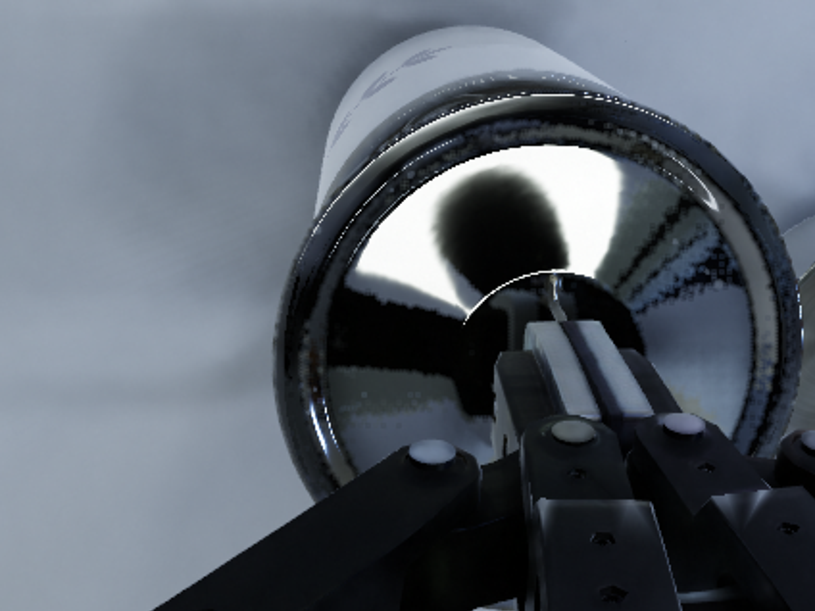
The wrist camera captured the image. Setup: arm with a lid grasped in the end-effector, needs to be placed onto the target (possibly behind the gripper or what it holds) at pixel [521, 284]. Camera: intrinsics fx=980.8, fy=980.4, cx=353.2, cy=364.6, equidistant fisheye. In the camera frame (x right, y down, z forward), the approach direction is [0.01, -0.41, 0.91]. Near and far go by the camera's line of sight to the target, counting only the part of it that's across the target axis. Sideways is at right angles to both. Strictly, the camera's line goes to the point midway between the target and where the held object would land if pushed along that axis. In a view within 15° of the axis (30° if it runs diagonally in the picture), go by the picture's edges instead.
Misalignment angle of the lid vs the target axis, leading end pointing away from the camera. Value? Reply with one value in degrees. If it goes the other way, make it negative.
+8
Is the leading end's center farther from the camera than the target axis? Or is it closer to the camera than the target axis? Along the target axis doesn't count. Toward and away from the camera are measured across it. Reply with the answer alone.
farther
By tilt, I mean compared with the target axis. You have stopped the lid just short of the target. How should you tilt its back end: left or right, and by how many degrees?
Left, 4°
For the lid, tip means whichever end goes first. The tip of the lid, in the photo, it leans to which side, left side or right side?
left
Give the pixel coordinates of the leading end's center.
(547, 365)
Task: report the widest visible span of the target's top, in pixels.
422 px
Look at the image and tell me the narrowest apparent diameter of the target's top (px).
394 px
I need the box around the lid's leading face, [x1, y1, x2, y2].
[313, 131, 761, 572]
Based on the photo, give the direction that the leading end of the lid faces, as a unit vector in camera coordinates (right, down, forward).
[0.01, -0.27, 0.96]
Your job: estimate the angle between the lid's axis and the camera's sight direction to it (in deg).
19°
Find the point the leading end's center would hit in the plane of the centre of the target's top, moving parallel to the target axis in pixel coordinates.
(537, 340)
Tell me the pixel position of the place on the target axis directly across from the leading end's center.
(531, 307)
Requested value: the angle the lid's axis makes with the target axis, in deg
8°
